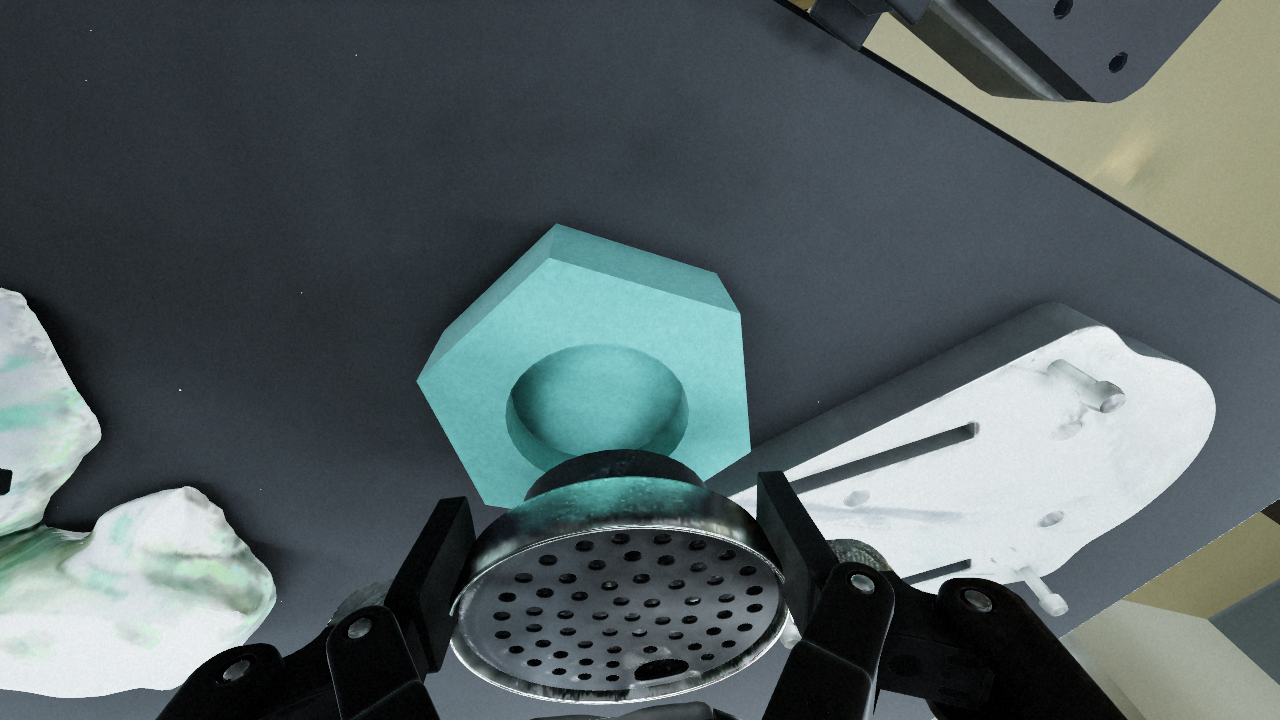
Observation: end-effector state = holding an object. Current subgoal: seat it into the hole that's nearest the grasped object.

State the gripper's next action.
Shift the object 5 mm left and 14 mm towards the camera. Then slide it straight in.
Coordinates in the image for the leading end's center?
x=617, y=515
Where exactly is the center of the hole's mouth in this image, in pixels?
x=598, y=420
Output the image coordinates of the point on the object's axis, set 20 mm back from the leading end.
x=620, y=572
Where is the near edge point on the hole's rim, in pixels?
x=595, y=341
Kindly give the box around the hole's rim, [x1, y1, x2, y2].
[505, 344, 689, 483]
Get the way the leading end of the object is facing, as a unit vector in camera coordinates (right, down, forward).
[-0.09, -0.56, 0.83]
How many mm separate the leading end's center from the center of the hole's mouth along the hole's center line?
32 mm
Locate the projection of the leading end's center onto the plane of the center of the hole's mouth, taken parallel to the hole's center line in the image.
x=613, y=448
